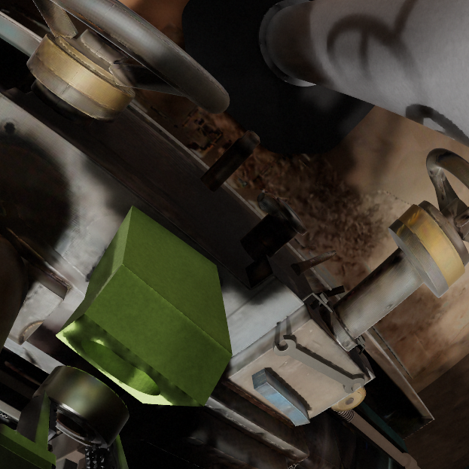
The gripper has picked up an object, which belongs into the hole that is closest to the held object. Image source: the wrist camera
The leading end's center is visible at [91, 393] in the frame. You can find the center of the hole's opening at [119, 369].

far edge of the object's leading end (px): [83, 405]
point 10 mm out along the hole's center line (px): [110, 382]
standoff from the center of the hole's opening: 22.2 mm
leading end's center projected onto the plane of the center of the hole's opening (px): [113, 363]
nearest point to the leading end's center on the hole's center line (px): [97, 399]

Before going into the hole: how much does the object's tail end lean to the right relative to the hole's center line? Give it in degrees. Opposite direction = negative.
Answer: +1

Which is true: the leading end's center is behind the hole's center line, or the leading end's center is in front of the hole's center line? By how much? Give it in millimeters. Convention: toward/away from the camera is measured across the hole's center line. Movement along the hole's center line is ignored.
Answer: Unclear from this view: probably between 8.0 mm in front and 3.0 mm behind. A closer look or another angle would help.

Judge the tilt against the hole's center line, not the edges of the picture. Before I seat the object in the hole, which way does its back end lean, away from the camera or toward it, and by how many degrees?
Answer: Toward the camera, by 12 degrees.
